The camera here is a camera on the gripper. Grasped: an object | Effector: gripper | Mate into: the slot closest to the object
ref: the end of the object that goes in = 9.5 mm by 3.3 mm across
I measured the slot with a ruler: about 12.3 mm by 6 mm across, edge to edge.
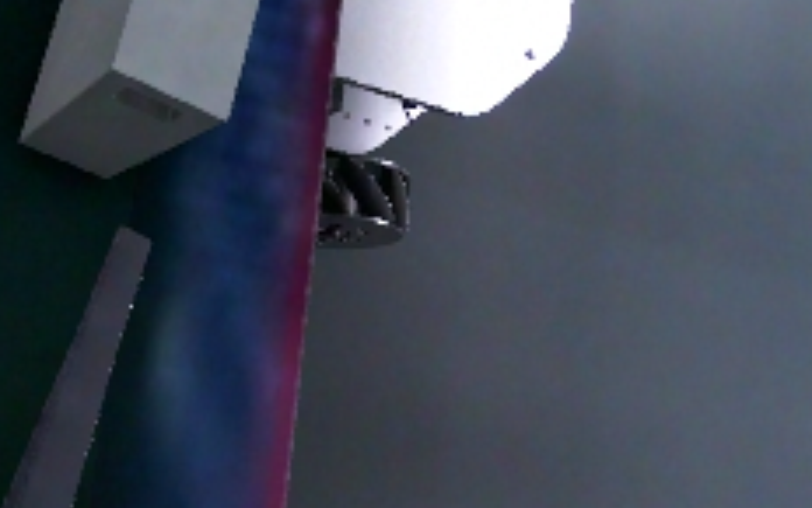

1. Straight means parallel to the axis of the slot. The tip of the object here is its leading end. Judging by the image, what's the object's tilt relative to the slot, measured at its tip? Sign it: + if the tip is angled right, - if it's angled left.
4°
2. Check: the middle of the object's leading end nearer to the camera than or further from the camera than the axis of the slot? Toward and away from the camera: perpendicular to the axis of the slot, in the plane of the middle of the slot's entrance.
further
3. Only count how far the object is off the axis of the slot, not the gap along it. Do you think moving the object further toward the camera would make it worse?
No
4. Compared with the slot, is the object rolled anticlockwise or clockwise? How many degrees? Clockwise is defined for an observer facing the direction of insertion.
Unclear from this view: probably between 29° clockwise and 2° anticlockwise. I'd look again from closer, or from another side.
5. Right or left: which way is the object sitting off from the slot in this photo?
right
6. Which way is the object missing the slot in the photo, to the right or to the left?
It's missing it to the right.
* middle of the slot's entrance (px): (147, 105)
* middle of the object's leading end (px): (135, 234)
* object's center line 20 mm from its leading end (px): (97, 337)
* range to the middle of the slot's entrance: 13.8 cm
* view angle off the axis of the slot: 64°
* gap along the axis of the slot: 23 mm
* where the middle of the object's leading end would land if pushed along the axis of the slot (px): (167, 120)
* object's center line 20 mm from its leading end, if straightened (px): (106, 340)
